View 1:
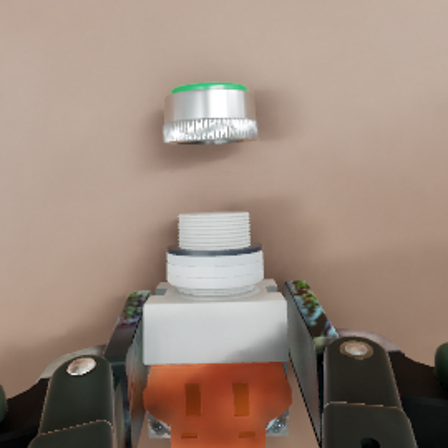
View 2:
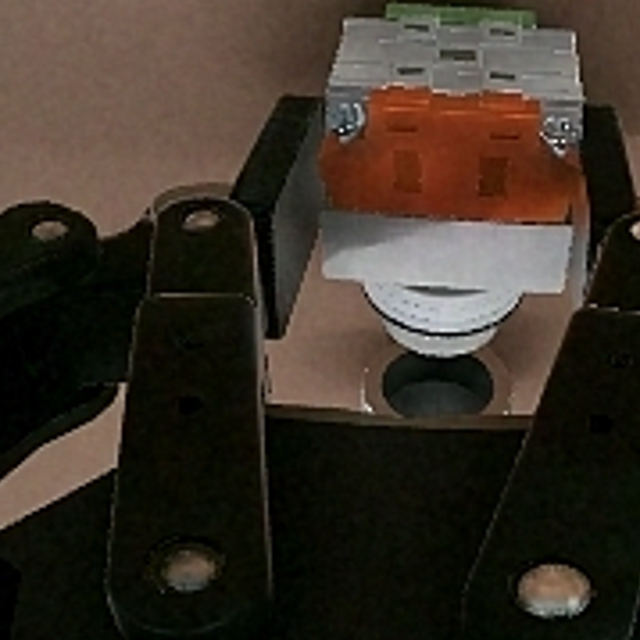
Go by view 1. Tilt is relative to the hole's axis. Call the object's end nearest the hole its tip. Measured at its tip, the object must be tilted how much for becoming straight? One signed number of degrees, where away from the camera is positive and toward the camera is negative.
-4°

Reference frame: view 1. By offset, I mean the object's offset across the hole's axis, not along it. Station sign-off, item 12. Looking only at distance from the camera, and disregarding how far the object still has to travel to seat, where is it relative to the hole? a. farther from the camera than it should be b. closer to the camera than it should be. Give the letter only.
b

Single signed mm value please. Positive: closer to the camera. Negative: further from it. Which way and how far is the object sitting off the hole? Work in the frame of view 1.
1.8

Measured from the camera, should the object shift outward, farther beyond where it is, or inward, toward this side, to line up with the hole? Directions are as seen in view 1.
Outward
